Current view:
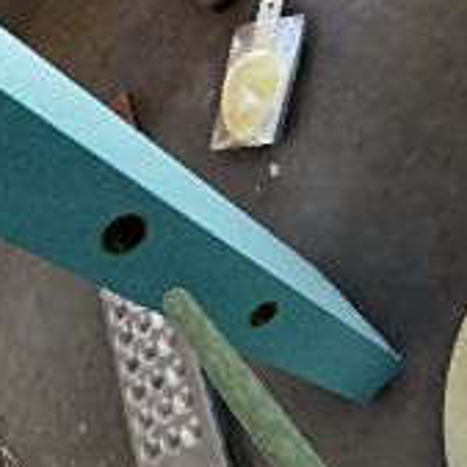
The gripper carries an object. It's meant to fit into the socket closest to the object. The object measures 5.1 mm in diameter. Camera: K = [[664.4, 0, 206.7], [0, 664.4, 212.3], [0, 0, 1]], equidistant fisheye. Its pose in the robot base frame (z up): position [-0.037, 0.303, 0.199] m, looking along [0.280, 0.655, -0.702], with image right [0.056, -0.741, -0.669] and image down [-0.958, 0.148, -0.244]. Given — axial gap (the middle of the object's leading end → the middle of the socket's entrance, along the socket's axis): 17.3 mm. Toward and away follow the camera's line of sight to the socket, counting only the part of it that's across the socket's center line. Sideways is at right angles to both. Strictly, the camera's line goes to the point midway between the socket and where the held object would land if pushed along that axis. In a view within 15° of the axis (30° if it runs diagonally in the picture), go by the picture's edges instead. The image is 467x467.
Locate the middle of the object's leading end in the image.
(171, 294)
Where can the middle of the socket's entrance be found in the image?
(124, 234)
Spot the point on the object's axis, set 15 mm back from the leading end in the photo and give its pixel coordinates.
(225, 368)
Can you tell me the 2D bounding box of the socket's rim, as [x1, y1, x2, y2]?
[103, 216, 144, 252]
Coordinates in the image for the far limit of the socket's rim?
(133, 247)
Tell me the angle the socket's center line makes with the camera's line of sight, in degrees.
46
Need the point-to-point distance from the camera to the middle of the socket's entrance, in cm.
11.0 cm
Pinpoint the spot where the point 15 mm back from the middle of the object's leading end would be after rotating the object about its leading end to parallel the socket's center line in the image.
(222, 366)
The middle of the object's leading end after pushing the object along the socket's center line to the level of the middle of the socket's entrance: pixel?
(122, 225)
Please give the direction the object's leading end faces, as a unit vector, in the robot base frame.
[0.71, 0.70, 0.05]
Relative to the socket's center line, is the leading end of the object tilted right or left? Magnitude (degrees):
0 degrees
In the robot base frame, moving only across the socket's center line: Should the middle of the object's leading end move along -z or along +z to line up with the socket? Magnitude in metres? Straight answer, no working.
0.0014 m -z
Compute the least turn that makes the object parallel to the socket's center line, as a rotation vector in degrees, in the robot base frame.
[-2, 2, 1]
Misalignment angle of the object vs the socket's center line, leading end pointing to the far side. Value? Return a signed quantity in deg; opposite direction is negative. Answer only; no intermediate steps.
-3
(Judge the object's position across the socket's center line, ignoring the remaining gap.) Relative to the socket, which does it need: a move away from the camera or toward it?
away
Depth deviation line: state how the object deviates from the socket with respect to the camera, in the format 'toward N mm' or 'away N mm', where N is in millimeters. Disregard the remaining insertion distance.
toward 2.0 mm
